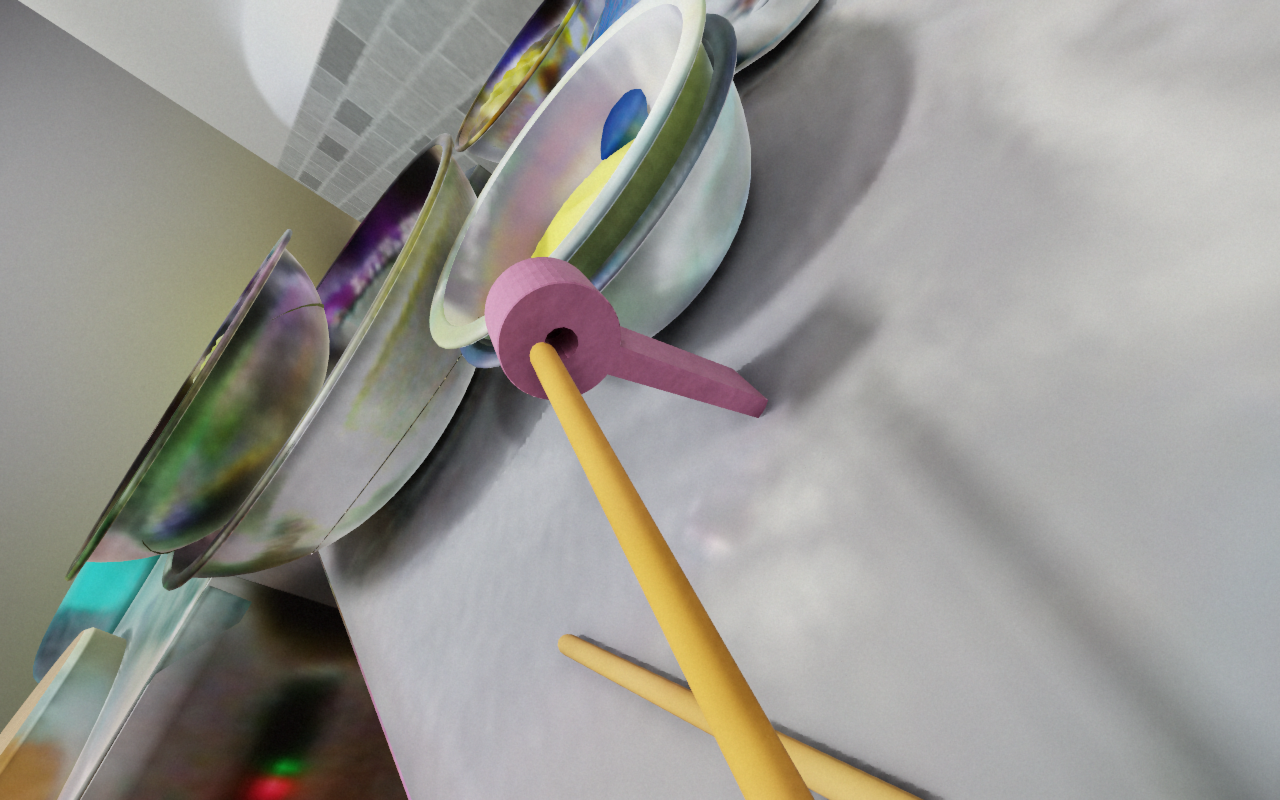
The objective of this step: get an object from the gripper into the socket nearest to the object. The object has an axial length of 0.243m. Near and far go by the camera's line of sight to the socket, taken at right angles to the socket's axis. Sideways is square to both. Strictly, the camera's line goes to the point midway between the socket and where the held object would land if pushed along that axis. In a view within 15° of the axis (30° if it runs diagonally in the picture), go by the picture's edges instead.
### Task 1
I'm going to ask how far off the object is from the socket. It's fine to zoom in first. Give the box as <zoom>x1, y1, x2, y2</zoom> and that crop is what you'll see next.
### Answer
<zoom>500, 270, 670, 440</zoom>
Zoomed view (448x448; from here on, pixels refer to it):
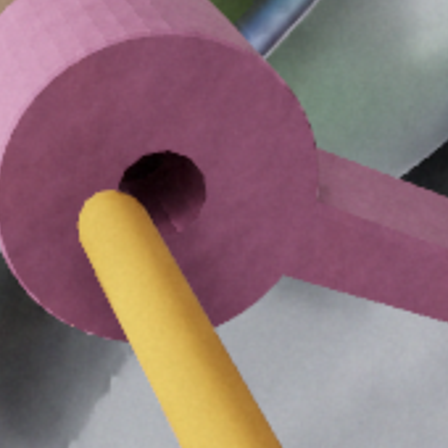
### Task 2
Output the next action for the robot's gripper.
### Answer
Tilt the object's back end 10° toward the viewer, pivoting on its leading end. Shift the object 5 mm to the right and 5 mm away from the viewer. Then guide it straight in.
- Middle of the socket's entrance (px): [161, 194]
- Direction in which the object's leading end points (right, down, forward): [-0.38, -0.55, 0.74]
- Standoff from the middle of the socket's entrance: 8 mm
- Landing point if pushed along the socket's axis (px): [90, 182]
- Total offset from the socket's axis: 7 mm
